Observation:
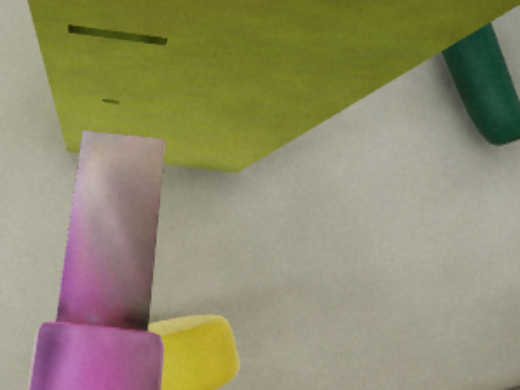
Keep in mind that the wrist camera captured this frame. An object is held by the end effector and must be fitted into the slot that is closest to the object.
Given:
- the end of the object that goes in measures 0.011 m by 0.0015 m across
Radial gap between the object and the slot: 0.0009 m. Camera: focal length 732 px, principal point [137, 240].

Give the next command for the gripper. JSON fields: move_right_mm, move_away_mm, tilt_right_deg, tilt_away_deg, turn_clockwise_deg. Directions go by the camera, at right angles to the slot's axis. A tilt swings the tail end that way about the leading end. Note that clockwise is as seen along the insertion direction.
{"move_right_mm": -2.4, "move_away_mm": -2.8, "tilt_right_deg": 0, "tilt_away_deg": 21, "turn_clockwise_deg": 2}
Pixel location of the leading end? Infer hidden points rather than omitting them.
[123, 137]
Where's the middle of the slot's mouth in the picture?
[117, 35]
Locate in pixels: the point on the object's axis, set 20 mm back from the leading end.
[107, 278]
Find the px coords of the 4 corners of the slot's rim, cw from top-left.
[67, 24], [167, 38], [165, 45], [68, 32]
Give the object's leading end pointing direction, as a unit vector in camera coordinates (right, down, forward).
[0.09, -0.92, 0.38]
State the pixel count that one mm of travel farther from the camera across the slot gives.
2.4
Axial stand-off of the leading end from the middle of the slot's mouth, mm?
13 mm
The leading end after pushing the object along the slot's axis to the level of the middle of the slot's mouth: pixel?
[134, 44]
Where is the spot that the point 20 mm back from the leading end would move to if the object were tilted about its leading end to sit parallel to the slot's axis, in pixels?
[106, 287]
